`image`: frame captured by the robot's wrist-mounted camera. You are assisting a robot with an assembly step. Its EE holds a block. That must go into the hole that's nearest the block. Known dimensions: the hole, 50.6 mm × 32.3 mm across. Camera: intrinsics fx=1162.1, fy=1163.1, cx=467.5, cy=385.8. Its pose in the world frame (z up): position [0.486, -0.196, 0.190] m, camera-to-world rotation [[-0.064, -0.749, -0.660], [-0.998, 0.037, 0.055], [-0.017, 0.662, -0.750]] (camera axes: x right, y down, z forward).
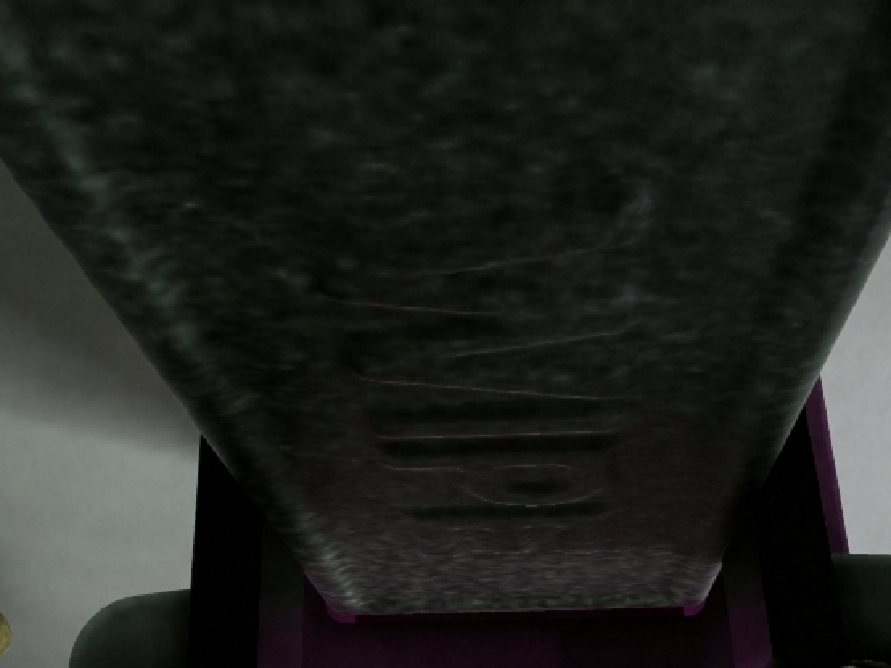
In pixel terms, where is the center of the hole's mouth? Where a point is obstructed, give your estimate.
(512, 505)
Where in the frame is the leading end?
(513, 500)
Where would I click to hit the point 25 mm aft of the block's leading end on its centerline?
(507, 433)
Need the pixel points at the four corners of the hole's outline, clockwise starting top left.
(338, 407), (685, 396), (707, 615), (325, 623)
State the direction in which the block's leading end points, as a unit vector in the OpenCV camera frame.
[0.06, 0.41, 0.91]
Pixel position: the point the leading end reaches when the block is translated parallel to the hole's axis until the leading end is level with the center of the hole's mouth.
(513, 506)
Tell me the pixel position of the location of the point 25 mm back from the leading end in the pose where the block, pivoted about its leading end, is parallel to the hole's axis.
(506, 419)
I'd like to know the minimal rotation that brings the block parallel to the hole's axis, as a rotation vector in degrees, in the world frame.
[0, 4, 0]
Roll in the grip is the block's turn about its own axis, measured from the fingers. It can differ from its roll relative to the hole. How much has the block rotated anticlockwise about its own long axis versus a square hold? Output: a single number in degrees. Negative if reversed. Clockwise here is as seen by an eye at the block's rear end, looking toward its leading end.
-1
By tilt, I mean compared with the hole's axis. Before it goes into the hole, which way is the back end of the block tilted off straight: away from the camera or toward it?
The back end is tilted 4° toward the camera.
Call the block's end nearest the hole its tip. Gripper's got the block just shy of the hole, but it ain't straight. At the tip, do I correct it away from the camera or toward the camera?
Toward
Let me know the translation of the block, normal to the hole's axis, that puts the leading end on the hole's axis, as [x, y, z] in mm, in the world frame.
[0.1, 0.2, -0.1]
